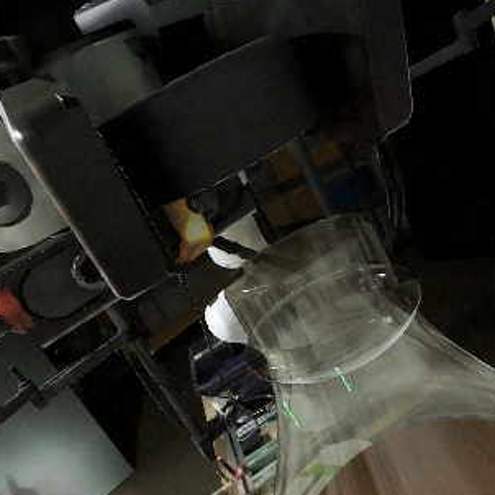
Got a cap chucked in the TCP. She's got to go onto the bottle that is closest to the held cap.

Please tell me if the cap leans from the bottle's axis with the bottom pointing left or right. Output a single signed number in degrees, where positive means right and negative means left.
-2
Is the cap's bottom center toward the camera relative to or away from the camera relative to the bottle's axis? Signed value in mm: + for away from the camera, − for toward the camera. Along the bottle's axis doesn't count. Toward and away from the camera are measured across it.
4.4
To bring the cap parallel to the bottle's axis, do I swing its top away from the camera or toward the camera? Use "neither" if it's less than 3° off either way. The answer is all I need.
Away
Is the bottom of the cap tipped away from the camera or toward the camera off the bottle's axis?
Away
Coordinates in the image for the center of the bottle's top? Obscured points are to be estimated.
(291, 249)
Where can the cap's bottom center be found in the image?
(225, 160)
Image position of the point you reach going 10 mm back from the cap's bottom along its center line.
(191, 94)
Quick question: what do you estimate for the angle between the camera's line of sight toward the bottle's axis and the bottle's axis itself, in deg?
77
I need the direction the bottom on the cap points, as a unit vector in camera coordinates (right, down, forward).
[0.42, 0.81, 0.42]
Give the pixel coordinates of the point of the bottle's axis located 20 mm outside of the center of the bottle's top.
(225, 122)
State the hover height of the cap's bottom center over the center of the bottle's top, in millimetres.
15.8
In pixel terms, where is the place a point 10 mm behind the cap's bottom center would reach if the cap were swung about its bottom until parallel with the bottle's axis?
(190, 96)
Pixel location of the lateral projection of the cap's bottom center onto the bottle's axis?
(240, 151)
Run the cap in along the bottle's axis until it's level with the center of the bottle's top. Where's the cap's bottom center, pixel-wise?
(273, 251)
